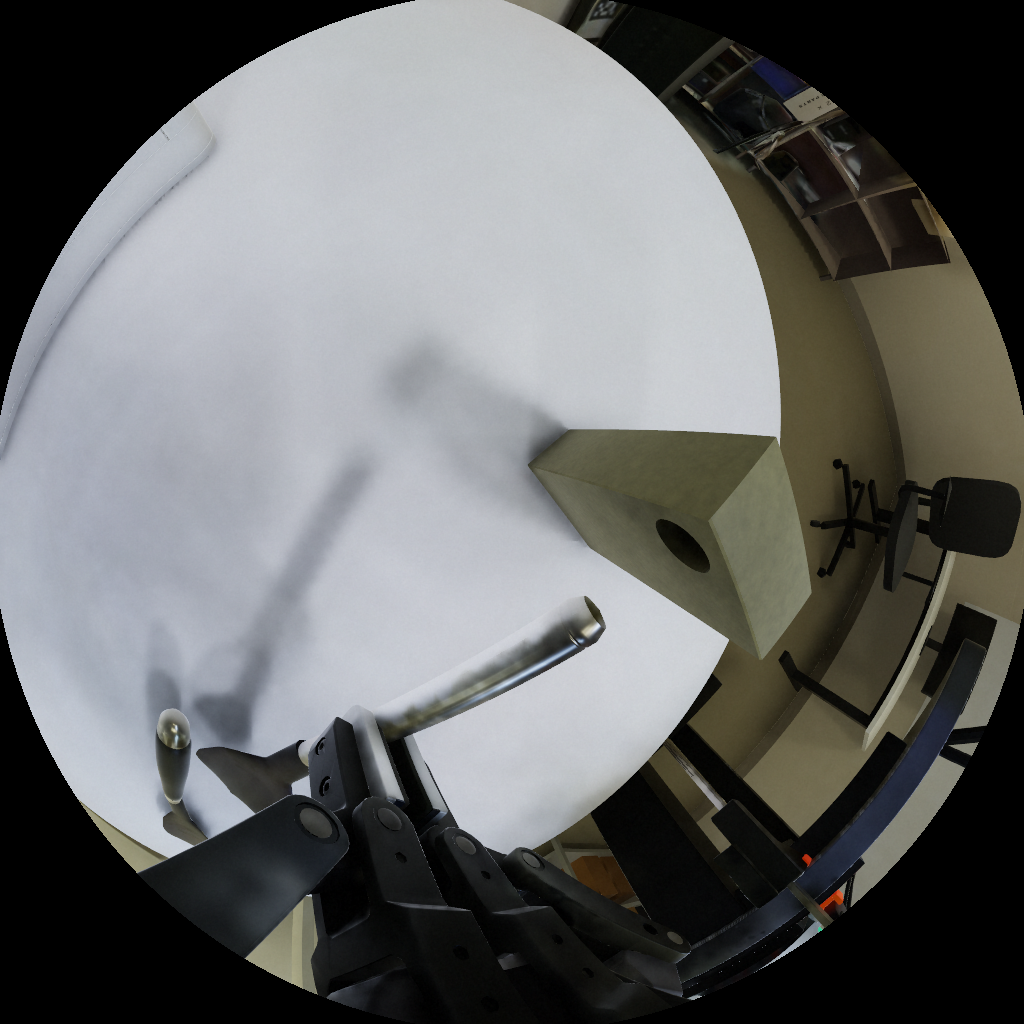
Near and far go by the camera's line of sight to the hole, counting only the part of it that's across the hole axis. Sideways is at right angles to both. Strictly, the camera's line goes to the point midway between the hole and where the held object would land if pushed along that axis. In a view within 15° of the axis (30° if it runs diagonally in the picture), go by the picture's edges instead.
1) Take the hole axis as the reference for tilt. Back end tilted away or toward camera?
away
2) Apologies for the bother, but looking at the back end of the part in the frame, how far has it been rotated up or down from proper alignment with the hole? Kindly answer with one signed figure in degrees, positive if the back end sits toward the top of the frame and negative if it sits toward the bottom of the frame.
+8.0°
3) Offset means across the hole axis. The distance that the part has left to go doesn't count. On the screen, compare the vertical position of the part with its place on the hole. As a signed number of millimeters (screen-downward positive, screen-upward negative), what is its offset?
-3 mm
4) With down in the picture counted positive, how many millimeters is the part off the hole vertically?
-3 mm
